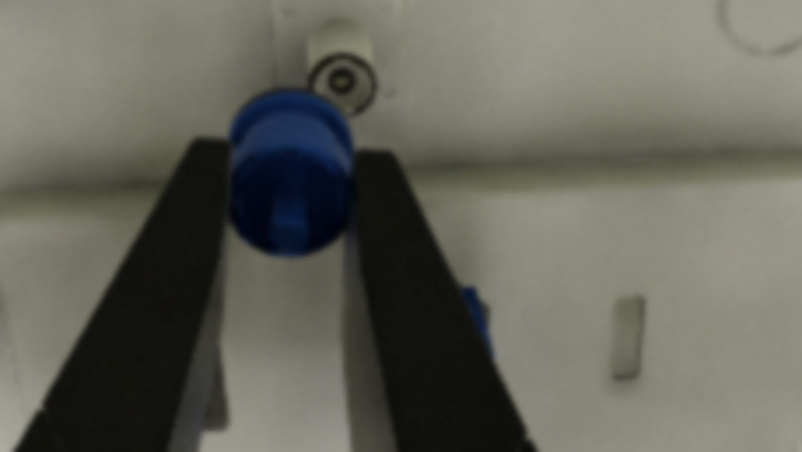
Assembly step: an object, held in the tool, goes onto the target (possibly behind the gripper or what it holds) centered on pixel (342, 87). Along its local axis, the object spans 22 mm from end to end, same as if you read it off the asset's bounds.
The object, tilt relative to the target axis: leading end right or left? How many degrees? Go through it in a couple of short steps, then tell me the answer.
Leading end at x=290, y=143
20 mm back along its center line: x=289, y=226
If it were straight, that would be at x=286, y=223
The difference has a component of 2.4 px right
At about 10.03 px/mm, that's 2.4 / 10.03 = 0.2 mm
Its back end leans asin(0.2 / 20) = 1° that way, so its leading end points left
Answer: left, 1 degree
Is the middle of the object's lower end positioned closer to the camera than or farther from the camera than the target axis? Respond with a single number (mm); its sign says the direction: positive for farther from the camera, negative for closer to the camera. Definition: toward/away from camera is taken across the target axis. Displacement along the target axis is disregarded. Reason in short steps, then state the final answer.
Leading end at x=290, y=143, target at x=342, y=87
Gap along the axis ≈ 6.8 mm
Pushed straight on, it lands at x=291, y=121
Its miss has a component of 33.5 px farther from the camera
Scale that way ≈ 7.67 px/mm
Offset = 33.5 / 7.67 = 4.4 mm
Answer: 4.4
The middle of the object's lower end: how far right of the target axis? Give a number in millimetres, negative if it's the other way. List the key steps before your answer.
Leading end at x=290, y=143, target at x=342, y=87
Gap along the axis ≈ 6.8 mm
Pushed straight on, it lands at x=291, y=121
Its miss has a component of 51.9 px left
Scale that way ≈ 8.21 px/mm
Offset = 51.9 / 8.21 = 6.3 mm
Answer: -6.3
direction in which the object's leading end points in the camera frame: [0.01, -0.43, 0.90]
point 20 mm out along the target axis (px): x=348, y=154
